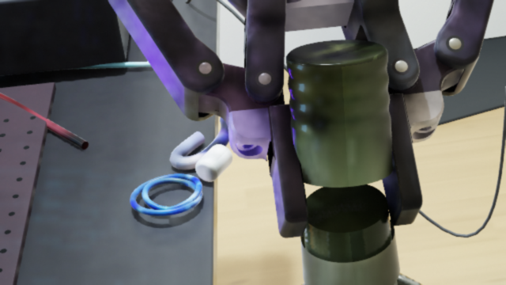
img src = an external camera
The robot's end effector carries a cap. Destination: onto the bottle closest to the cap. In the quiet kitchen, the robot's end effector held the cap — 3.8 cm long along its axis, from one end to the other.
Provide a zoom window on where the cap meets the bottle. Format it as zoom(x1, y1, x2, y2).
zoom(180, 0, 460, 280)
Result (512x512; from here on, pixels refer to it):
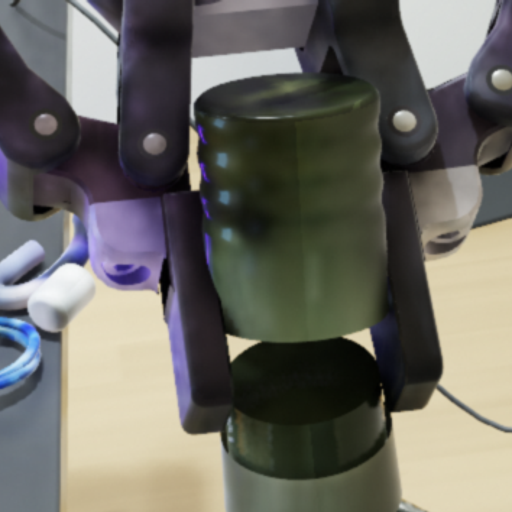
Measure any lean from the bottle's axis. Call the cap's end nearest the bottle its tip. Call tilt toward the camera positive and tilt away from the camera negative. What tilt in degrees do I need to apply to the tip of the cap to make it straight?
-15°
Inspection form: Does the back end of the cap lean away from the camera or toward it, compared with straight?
The back end leans 15° away from the camera.
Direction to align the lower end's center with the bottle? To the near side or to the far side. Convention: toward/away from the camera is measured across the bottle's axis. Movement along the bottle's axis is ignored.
far side
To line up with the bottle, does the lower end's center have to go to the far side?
yes
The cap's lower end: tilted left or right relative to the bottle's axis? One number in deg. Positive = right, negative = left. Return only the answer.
-2
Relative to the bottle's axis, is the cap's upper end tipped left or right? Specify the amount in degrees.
right, 2 deg
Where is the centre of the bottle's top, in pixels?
(300,377)
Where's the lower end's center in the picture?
(298,311)
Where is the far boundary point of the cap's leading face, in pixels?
(294,283)
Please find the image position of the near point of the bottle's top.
(305,425)
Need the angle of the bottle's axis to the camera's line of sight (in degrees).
54 deg
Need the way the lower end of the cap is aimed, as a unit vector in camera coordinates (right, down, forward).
[0.08, 0.95, 0.30]
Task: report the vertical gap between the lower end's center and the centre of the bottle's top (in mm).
15 mm
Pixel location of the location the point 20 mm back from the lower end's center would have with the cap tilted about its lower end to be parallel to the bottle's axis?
(288,211)
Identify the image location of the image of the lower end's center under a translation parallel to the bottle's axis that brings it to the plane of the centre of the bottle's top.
(305,384)
